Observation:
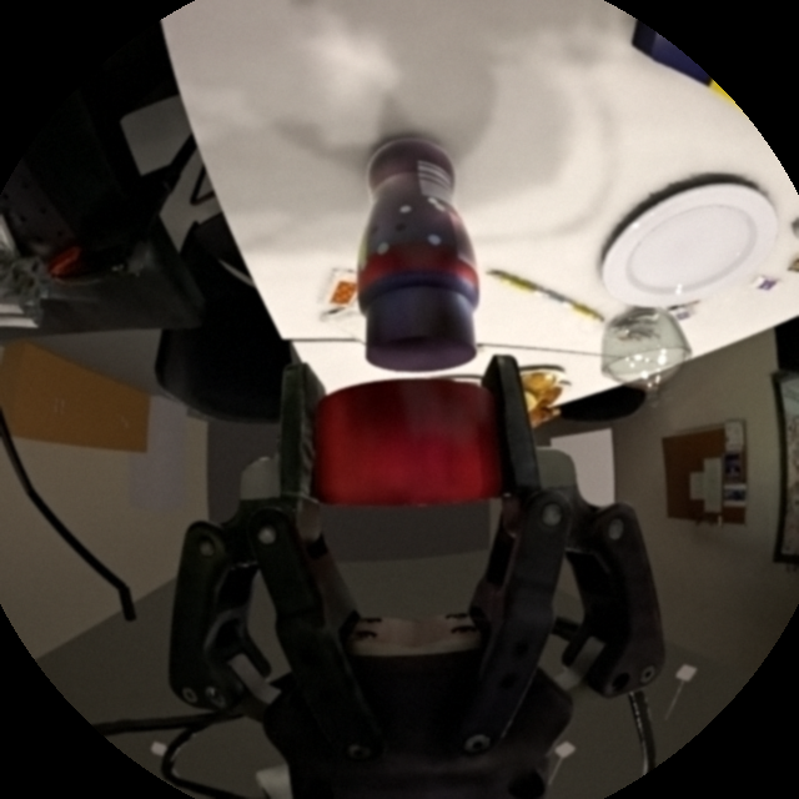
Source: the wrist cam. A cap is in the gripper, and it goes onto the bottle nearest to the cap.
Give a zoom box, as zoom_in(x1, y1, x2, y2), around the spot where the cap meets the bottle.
zoom_in(150, 160, 580, 590)
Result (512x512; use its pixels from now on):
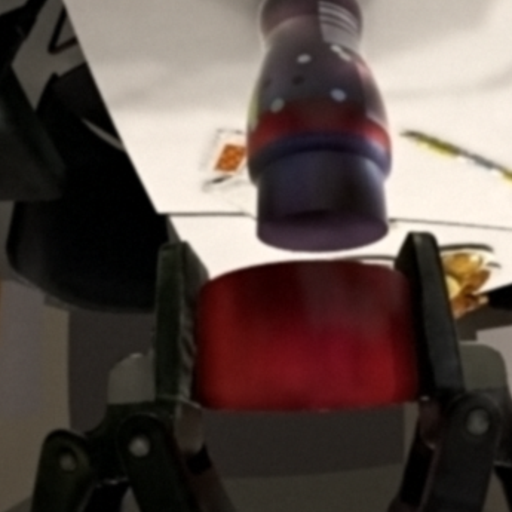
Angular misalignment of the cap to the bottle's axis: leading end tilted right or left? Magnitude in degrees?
0°
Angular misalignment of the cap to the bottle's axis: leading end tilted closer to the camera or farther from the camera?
farther
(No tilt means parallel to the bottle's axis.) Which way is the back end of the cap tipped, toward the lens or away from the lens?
Toward the lens
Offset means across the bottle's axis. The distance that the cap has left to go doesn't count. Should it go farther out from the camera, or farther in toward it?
Farther out from the camera, 20.2 mm.
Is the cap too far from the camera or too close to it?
Too close to the camera, by 20.2 mm.
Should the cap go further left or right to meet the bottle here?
right
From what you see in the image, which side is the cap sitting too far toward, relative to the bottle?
The left
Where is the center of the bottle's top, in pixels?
(323, 235)
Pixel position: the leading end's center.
(303, 295)
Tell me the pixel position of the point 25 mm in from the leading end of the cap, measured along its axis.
(306, 397)
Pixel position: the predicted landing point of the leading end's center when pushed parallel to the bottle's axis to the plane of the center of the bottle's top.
(300, 212)
